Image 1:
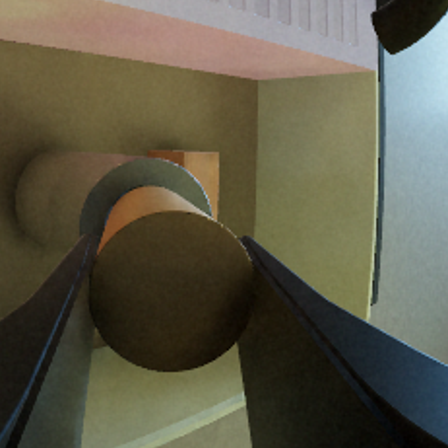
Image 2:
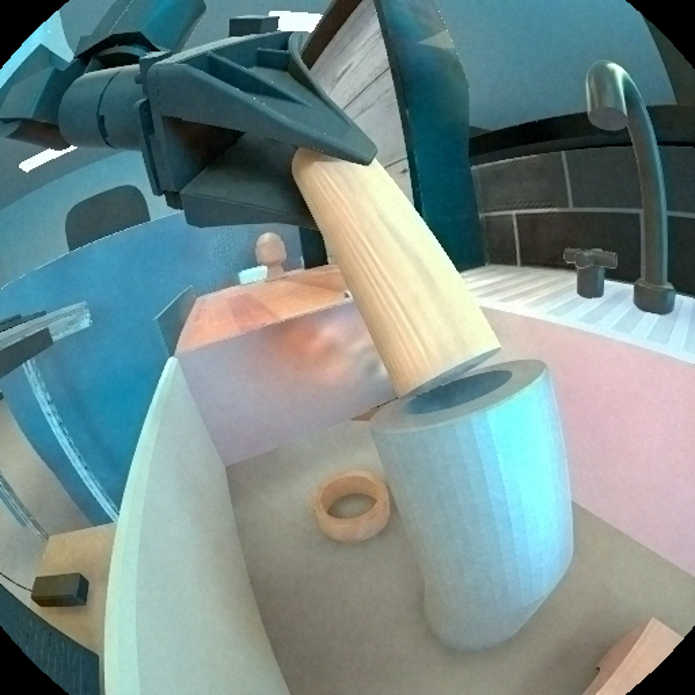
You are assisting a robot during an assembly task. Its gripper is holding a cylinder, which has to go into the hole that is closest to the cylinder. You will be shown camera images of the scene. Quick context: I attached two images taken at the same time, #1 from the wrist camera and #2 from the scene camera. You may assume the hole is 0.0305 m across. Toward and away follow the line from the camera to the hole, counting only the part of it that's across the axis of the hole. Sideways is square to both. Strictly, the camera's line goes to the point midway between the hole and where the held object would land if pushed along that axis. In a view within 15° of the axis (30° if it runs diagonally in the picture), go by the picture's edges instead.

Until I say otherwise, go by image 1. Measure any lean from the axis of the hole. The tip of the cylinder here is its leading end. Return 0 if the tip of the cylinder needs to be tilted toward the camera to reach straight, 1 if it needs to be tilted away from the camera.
0
